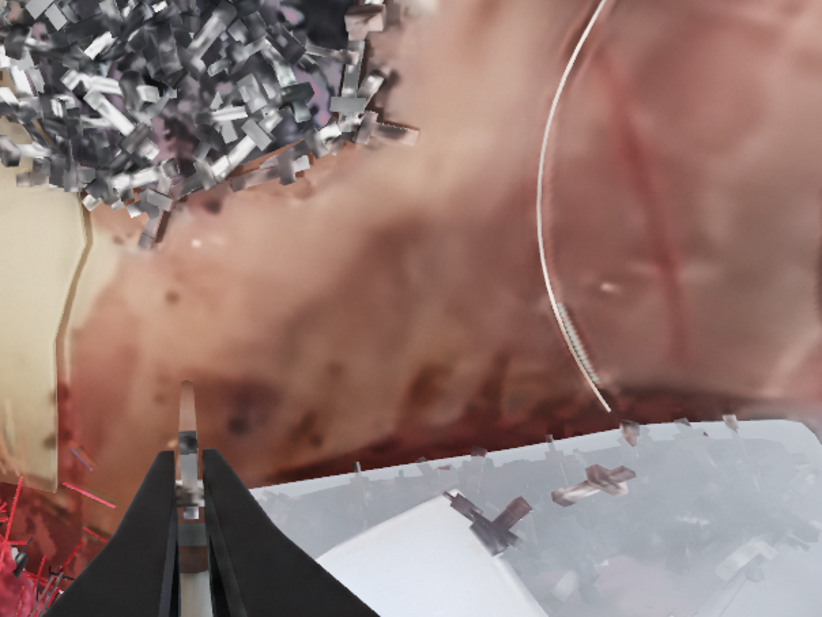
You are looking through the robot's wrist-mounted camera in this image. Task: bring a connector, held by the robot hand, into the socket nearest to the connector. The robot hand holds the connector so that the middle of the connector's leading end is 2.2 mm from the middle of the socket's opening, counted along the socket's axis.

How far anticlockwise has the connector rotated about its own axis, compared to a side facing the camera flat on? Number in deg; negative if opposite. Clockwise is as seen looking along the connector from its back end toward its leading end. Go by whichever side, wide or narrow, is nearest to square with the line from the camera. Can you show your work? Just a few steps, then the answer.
Across its leading end, its midline runs from [183, 516] to [198, 516]
Square to the camera, that would run from [183, 516] to [198, 516]
So it's rolled about 0°
Answer: 0

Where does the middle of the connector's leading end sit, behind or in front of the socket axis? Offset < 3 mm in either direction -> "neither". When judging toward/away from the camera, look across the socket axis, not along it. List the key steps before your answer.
Leading end at [191, 516], socket at [189, 534]
Gap along the axis ≈ 2.2 mm
Pushed straight in, it lands at [191, 524]
Its miss has a component of 9.5 px away from the viewer
Scale that way ≈ 4.12 px/mm
Offset = 9.5 / 4.12 = 2.3 mm
Answer: neither

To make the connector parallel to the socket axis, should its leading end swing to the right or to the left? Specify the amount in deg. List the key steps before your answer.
Leading end at [191, 516]
10 mm back along its center line: [189, 476]
If it were straight, that would be at [189, 477]
The difference has a component of 0.3 px to the left
At about 5.09 px/mm, that's 0.3 / 5.09 = 0.1 mm
Its back end leans asin(0.1 / 10) = 1° that way, so its leading end points to the right
Answer: 1° left

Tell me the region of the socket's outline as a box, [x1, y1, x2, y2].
[167, 522, 211, 546]
